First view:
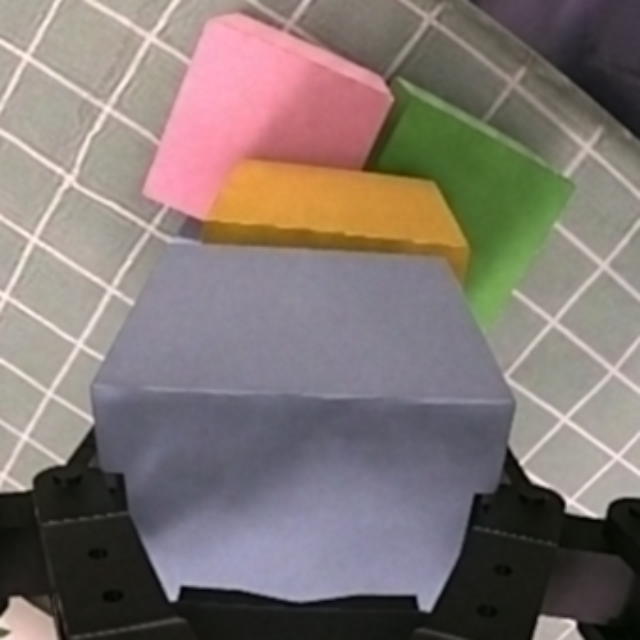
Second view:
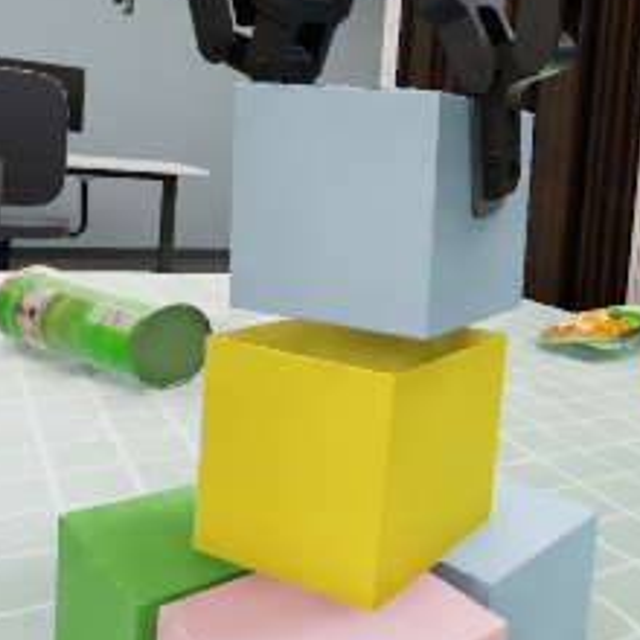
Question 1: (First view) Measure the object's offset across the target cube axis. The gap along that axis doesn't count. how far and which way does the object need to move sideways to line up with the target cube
5.4 mm right
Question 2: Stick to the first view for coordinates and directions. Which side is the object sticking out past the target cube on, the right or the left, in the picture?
left
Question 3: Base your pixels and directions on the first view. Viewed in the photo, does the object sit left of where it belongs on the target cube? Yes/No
Yes
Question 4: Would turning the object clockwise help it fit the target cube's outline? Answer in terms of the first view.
Yes.
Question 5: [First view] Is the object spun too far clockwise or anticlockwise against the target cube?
anticlockwise
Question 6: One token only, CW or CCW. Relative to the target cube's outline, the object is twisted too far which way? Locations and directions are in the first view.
CCW
